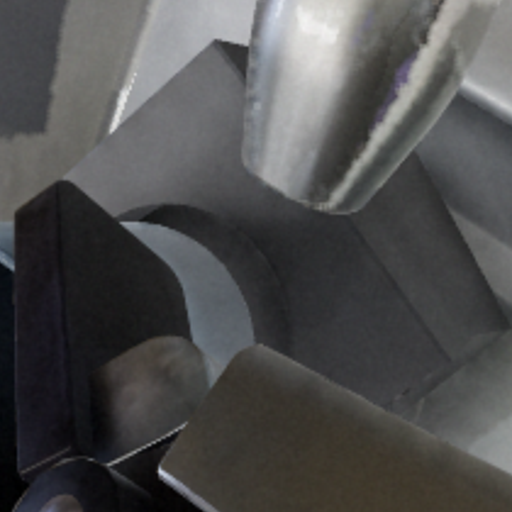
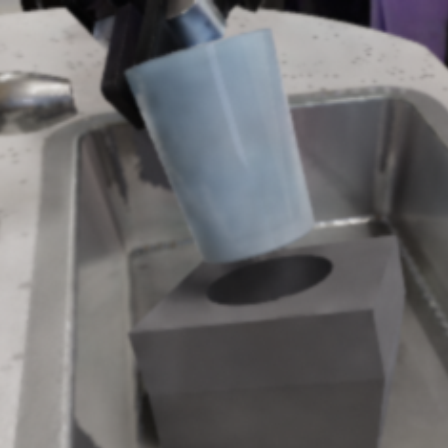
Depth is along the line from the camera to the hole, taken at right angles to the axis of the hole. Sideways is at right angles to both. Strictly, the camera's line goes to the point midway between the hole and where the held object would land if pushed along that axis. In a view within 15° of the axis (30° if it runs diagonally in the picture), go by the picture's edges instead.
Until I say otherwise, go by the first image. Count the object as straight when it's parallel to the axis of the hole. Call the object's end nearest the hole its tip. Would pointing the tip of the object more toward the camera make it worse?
No
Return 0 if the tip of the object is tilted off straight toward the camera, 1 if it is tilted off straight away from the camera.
1
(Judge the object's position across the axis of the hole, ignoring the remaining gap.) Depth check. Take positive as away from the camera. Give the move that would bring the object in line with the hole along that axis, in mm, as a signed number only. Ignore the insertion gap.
+1
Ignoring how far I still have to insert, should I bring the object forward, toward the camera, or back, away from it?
I should bring it back.
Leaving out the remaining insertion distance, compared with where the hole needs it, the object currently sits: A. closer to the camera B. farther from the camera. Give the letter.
A
